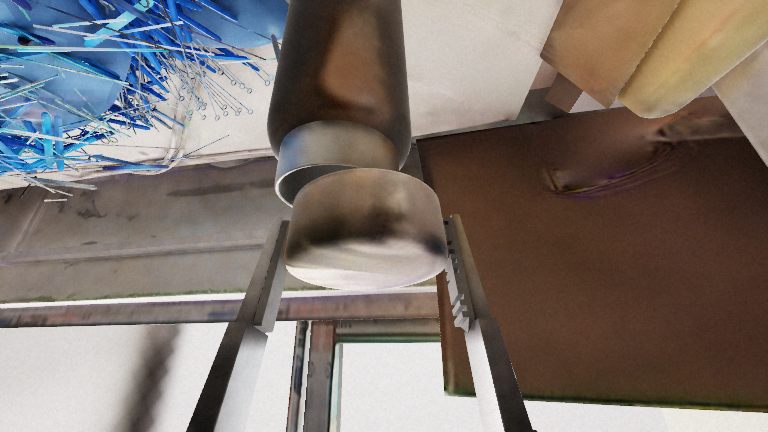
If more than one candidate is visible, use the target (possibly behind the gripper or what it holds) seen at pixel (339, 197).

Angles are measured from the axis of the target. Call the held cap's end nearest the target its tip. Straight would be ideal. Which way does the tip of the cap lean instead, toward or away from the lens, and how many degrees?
Away from the lens, 8°
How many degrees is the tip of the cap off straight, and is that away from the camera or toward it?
8°, away from the camera
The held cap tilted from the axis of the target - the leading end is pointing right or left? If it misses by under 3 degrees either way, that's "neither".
neither
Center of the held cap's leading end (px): [367, 215]
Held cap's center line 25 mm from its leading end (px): [368, 266]
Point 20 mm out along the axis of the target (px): [337, 236]
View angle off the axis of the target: 64 degrees
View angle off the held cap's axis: 59 degrees
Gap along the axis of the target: 9.4 mm
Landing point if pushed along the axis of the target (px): [367, 198]
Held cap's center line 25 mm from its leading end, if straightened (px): [367, 268]
